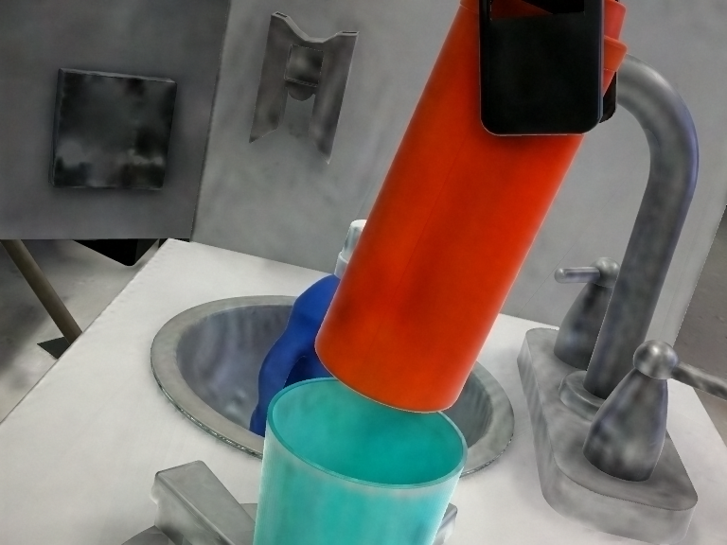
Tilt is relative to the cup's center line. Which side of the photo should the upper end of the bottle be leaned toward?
The left.
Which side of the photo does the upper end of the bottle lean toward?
The right.
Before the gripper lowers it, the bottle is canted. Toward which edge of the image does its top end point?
Right
